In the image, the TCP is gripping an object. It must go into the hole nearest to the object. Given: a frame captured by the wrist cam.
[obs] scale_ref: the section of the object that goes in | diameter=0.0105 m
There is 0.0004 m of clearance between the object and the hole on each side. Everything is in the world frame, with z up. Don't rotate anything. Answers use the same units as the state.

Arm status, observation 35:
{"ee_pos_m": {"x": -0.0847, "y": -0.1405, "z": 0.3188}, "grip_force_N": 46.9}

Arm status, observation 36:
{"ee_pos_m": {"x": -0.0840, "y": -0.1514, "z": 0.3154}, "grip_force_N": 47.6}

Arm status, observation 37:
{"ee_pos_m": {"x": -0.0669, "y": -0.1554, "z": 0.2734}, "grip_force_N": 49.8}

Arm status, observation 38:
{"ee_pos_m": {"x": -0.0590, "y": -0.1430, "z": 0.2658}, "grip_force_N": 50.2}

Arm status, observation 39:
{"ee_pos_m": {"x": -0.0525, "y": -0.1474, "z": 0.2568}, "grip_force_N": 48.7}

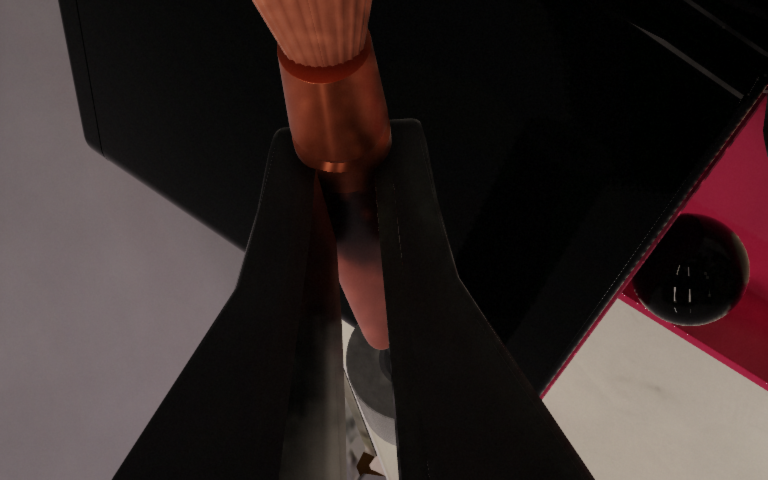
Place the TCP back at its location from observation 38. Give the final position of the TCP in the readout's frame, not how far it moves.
{"x": -0.0590, "y": -0.1430, "z": 0.2658}
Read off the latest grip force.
48.7 N
